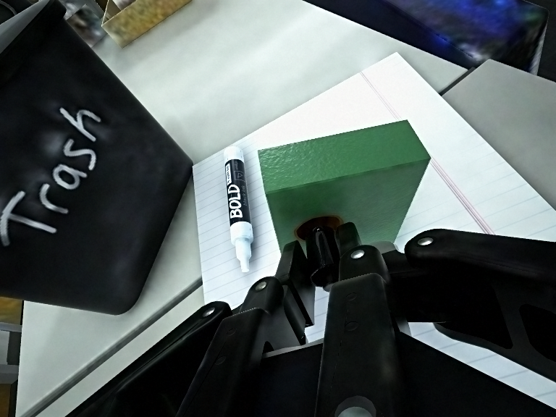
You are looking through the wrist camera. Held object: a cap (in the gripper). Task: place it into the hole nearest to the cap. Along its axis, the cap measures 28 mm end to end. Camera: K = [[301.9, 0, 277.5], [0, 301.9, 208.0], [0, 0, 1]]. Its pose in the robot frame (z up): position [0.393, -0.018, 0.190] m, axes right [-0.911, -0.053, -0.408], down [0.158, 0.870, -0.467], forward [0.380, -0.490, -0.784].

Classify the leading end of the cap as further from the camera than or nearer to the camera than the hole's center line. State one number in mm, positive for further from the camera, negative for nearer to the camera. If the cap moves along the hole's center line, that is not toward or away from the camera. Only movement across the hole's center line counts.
3
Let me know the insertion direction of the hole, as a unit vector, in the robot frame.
[0.23, -0.97, 0.00]
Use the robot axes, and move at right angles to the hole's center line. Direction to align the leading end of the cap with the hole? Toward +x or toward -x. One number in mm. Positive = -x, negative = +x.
1
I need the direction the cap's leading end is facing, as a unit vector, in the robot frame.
[0.24, -0.95, -0.18]
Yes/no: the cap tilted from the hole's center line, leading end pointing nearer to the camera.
no
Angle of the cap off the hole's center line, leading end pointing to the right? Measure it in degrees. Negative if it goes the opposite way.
1
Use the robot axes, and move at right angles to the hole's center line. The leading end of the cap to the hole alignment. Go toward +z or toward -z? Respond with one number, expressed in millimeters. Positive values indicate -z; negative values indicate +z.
-3
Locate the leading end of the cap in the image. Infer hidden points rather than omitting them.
(320, 235)
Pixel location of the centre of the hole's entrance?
(319, 229)
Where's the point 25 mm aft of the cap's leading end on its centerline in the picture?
(331, 281)
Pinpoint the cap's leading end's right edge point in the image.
(335, 231)
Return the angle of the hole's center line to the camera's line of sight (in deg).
61°
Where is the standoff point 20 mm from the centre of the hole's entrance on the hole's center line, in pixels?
(329, 267)
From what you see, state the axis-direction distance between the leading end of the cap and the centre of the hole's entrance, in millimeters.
2 mm
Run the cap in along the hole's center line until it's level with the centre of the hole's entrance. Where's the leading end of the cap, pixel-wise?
(319, 231)
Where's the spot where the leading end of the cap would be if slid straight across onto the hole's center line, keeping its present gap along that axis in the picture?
(320, 233)
